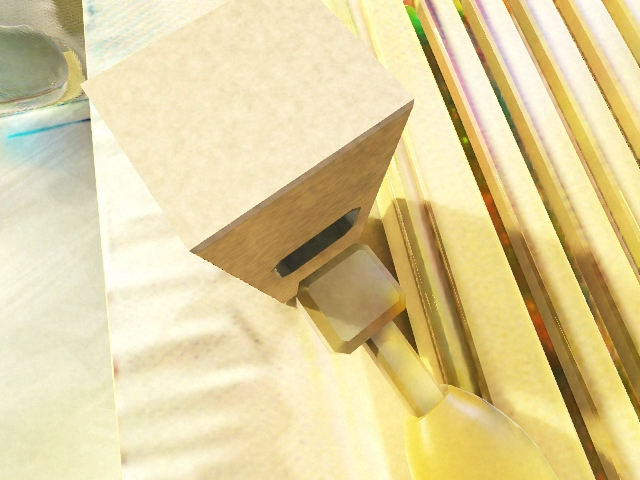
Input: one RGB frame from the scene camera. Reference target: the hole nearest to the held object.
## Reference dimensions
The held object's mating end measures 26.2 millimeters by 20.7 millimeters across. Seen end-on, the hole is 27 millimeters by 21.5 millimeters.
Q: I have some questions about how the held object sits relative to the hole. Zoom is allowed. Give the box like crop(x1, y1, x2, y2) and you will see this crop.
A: crop(190, 110, 560, 480)
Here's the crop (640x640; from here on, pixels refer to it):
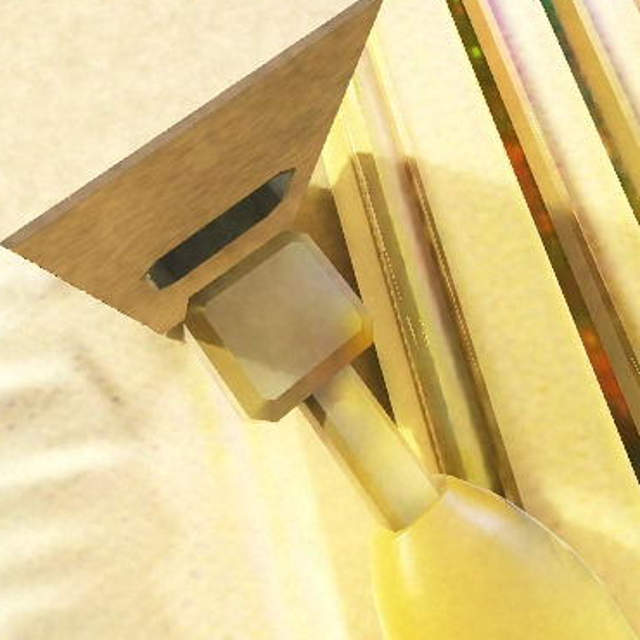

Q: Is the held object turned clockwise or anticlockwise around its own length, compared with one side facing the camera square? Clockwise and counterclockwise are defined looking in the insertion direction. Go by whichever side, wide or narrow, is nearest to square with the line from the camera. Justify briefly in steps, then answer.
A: Across its leading end, its midline runs from (181, 312) to (284, 238)
Square to the camera, that would run from (182, 314) to (285, 234)
So it's rolled about 13° clockwise
Answer: clockwise

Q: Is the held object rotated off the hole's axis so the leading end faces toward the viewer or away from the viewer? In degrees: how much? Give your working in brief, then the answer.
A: If it were straight, the held object would be seen about 82° from end-on
It's seen about 80° from end-on
Its tail end leans 82 - 80 = 2° toward the viewer, so its leading end points away from the viewer
Answer: away, 2°

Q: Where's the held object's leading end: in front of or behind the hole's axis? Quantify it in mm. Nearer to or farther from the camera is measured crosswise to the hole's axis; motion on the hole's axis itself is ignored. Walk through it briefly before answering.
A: Leading end at (234, 274), hole at (220, 234)
Gap along the axis ≈ 5.5 mm
Pushed straight in, it lands at (215, 250)
Its miss has a component of 9.6 px away from the viewer
Scale that way ≈ 1.12 px/mm
Offset = 9.6 / 1.12 = 8.6 mm
Answer: behind, 8.6 mm

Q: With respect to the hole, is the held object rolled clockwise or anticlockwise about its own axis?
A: clockwise

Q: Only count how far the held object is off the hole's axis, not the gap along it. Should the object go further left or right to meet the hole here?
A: right

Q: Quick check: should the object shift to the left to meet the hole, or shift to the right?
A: It should shift to the right.

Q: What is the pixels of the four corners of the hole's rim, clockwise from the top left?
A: (143, 271), (292, 165), (280, 206), (161, 292)

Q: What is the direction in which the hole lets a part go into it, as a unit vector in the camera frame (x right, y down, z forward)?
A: [-0.59, -0.78, 0.21]

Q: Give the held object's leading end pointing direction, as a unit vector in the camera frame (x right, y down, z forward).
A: [-0.60, -0.76, 0.25]
